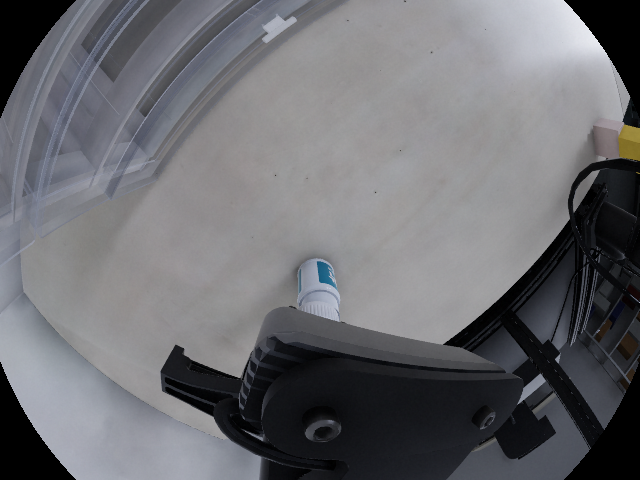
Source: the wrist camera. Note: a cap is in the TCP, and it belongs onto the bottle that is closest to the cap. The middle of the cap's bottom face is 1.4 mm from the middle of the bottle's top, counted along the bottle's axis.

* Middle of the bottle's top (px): (320, 318)
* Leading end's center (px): (315, 318)
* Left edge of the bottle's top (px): (301, 320)
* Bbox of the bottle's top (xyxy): [301, 304, 340, 331]
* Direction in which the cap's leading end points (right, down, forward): [-0.07, -0.37, 0.93]
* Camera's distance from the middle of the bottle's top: 19.3 cm
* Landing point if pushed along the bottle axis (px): (315, 317)

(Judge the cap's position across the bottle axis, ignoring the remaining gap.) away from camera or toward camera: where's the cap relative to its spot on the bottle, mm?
toward camera, 2 mm

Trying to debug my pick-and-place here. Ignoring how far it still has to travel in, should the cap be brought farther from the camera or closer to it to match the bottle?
Farther

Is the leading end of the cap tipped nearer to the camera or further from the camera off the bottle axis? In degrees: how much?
3° further
